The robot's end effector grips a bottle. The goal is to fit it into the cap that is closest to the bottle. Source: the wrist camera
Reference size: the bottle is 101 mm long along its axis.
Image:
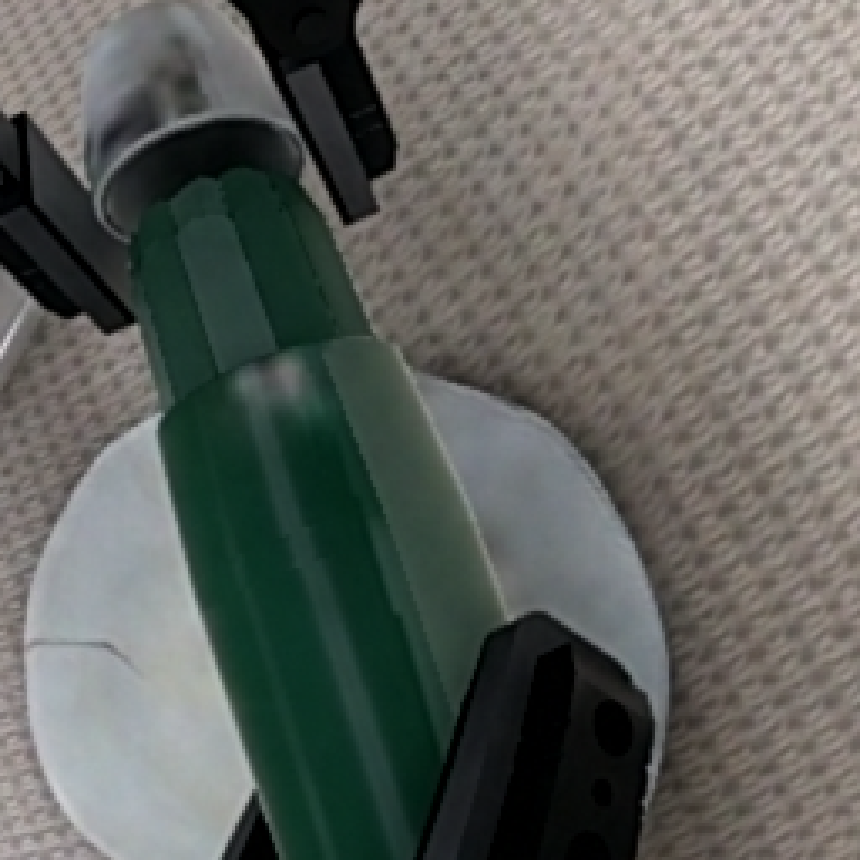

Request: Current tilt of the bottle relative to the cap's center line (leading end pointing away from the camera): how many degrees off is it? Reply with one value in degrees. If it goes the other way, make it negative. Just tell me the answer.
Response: -1
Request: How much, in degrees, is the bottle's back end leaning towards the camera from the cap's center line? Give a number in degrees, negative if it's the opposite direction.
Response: -1
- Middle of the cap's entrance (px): (204, 186)
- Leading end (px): (218, 224)
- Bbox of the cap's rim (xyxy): [108, 120, 298, 243]
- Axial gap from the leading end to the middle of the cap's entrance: 12.9 mm
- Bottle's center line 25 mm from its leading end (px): (266, 362)
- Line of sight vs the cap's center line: 56°
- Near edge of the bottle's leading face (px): (201, 173)
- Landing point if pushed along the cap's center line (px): (197, 161)
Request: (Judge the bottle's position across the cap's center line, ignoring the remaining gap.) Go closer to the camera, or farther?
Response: Farther.
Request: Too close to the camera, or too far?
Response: Too close.
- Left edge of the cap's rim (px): (110, 218)
